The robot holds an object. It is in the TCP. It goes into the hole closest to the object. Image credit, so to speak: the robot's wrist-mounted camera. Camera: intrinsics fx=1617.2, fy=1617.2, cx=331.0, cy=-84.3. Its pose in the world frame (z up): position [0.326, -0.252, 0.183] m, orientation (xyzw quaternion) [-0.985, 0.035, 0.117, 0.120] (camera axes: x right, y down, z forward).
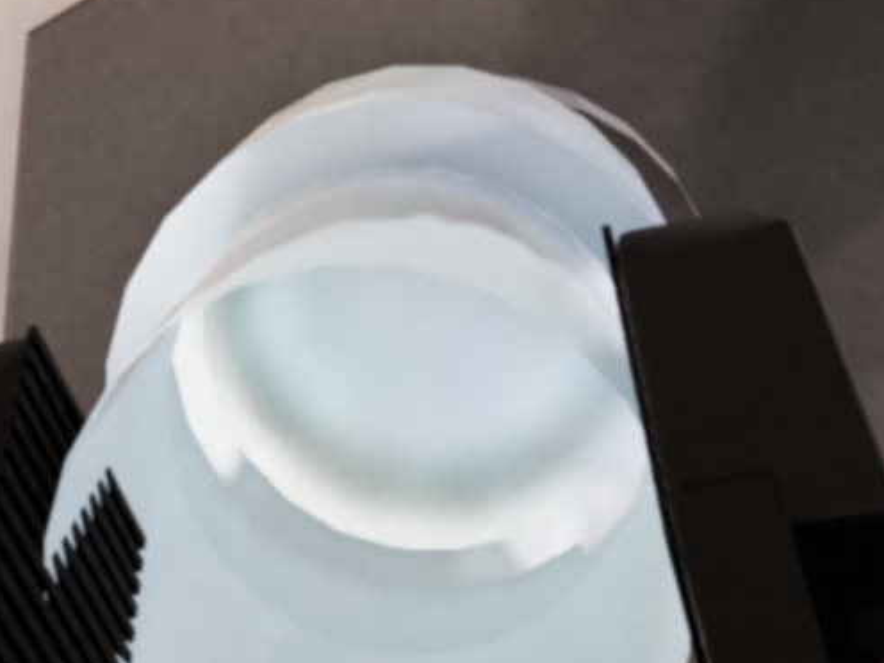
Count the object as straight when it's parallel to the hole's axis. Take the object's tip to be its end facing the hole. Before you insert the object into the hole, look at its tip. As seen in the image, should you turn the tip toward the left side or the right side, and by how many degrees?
The right side, 6 degrees
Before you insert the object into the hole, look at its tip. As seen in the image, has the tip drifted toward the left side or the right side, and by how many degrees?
The left side, 6 degrees
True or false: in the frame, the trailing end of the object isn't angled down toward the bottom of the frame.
False
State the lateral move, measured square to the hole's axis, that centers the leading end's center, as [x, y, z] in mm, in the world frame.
[-0.1, -0.2, 0.0]
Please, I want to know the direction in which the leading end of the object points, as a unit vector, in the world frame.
[-0.09, 0.27, -0.96]
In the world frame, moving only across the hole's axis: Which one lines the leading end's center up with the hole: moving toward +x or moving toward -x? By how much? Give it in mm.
0 mm
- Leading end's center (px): [426, 320]
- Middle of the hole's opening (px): [474, 321]
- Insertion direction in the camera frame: [0.24, 0.23, 0.94]
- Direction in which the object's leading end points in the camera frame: [0.13, -0.04, 0.99]
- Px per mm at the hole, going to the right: 11.5
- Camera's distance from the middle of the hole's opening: 14.5 cm
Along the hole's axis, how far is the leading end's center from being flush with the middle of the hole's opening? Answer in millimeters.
Can't tell exactly from nearly end-on: roughly 19 to 34 mm. A look from the side would help.
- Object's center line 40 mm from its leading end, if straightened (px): [277, 326]
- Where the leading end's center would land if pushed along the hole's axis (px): [476, 318]
